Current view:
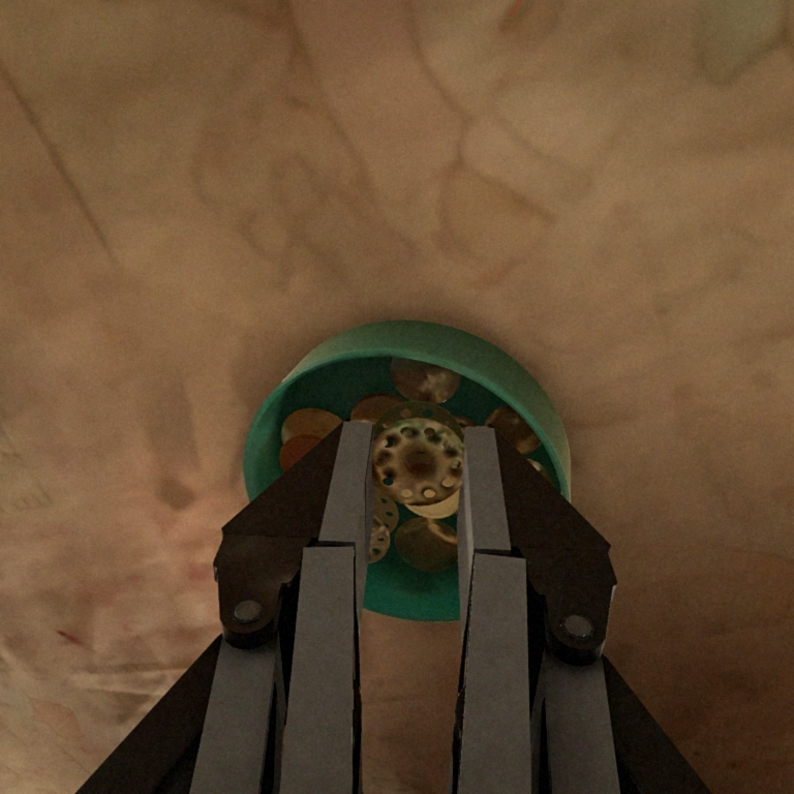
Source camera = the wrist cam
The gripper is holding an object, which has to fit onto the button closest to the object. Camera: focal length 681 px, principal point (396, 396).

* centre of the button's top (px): (423, 376)
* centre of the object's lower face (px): (417, 442)
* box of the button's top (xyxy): [389, 343, 459, 406]
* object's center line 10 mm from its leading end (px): (416, 462)
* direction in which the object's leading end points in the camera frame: [0.04, -0.37, 0.93]
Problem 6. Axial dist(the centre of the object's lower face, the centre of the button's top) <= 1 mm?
no
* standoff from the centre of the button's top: 23.4 mm
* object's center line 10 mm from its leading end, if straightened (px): (407, 468)
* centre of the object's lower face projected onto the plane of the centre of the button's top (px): (436, 390)
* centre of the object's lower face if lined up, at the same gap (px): (402, 425)
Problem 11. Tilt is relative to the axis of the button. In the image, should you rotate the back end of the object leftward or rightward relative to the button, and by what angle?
Leftward, 8°
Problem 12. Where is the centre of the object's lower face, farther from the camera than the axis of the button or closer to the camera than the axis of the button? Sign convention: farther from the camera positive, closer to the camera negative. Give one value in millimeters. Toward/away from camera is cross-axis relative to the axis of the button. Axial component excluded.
2.6
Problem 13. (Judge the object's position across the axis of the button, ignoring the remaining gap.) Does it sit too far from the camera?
Yes.
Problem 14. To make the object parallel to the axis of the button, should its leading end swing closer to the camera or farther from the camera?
closer
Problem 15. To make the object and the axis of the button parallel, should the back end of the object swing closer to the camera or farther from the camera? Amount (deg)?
12° farther
